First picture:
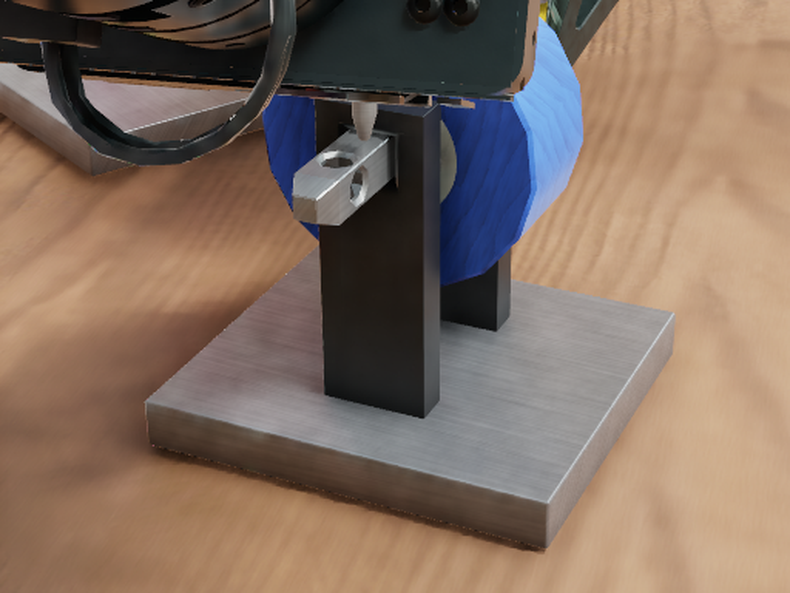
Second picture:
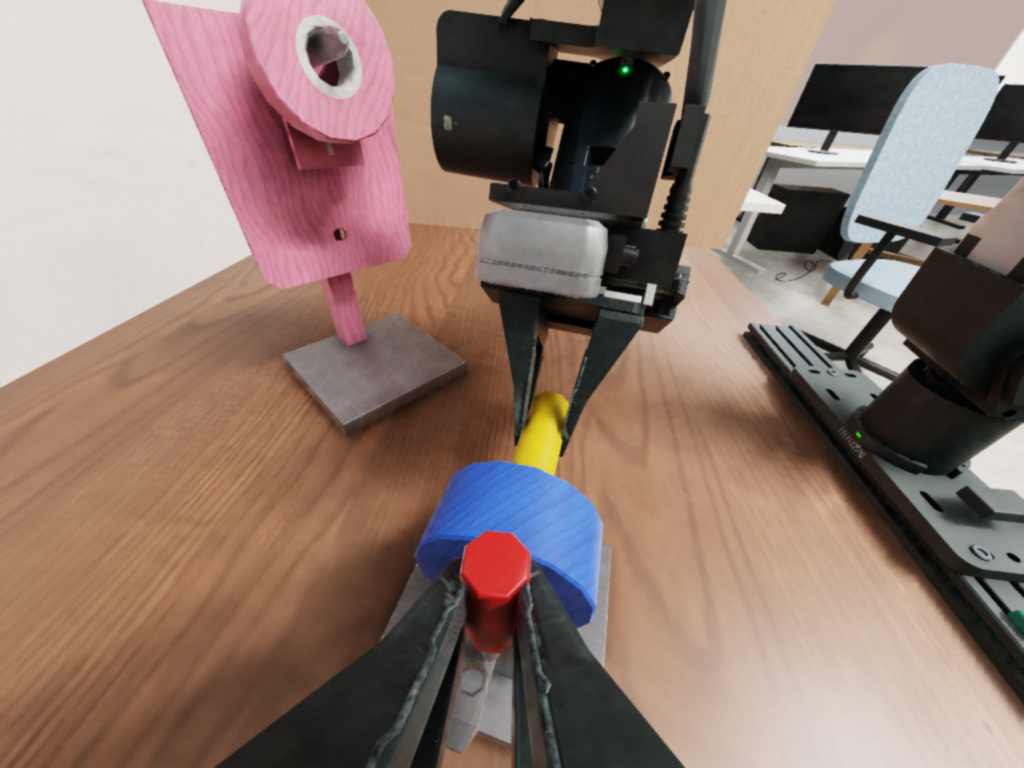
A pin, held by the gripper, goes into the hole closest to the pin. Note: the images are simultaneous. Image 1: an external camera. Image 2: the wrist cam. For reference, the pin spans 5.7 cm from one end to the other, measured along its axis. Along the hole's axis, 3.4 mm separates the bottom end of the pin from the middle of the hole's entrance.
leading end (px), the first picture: (364, 139)
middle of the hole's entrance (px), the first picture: (337, 159)
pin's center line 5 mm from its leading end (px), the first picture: (364, 118)
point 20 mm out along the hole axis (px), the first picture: (334, 75)
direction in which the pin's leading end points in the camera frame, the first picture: [-0.01, 0.92, 0.39]
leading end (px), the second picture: (490, 657)
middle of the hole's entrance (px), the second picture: (471, 676)
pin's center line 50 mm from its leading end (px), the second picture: (495, 576)
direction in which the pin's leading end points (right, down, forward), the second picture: [-0.06, 0.82, 0.57]
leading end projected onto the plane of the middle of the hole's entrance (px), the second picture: (490, 660)
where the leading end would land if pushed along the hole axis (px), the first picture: (364, 153)

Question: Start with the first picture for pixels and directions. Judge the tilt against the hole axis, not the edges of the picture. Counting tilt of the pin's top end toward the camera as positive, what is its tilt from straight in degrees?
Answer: -5°

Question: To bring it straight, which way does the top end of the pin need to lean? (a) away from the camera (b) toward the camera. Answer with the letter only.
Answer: b

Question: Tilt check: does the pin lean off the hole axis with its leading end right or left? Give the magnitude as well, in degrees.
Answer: left, 1°

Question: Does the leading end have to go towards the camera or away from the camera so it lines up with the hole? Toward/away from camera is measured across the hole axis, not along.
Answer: towards

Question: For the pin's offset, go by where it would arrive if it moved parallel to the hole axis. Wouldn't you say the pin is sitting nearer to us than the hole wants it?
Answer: No

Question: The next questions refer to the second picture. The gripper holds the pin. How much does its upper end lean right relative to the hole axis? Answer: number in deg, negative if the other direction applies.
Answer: 0
